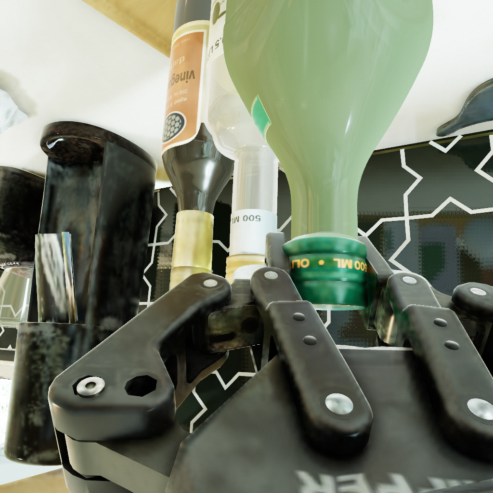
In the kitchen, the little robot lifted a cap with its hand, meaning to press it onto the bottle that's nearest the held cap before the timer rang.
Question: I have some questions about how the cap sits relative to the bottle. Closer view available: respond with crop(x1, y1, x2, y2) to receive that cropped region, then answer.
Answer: crop(240, 190, 370, 320)
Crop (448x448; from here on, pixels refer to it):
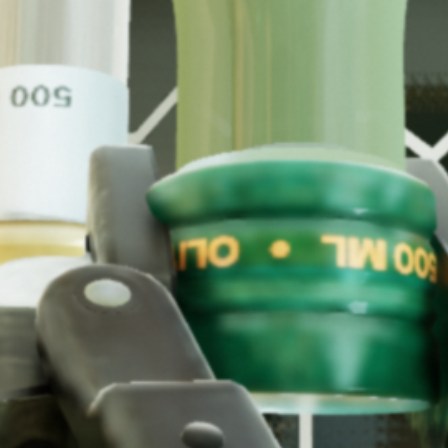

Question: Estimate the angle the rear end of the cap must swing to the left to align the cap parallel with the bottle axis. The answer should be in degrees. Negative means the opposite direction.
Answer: 0

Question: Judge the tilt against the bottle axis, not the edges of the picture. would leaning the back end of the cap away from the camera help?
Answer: no

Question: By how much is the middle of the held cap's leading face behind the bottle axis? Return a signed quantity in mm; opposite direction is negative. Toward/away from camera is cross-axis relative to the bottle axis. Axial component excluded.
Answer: -3.8

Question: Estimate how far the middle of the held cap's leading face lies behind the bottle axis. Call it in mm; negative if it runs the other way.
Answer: -3.8

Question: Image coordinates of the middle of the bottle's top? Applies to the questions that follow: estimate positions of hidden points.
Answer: (289, 178)

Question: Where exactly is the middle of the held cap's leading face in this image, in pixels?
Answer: (287, 189)

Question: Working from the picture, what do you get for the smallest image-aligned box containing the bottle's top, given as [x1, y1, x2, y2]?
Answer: [175, 147, 407, 204]

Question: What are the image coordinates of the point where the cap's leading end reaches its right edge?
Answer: (435, 189)

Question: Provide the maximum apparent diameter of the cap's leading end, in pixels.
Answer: 291 px

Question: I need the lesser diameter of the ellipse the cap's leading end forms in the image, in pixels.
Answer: 62 px

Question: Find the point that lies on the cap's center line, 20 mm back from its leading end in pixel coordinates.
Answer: (287, 374)

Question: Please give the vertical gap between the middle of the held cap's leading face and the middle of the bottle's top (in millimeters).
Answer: 2.3 mm

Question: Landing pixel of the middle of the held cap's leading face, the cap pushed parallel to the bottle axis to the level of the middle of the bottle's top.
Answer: (287, 169)

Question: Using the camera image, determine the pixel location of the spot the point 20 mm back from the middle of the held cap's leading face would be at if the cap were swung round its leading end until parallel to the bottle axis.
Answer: (288, 374)

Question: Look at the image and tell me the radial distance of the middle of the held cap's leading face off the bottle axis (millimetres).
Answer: 3.8 mm
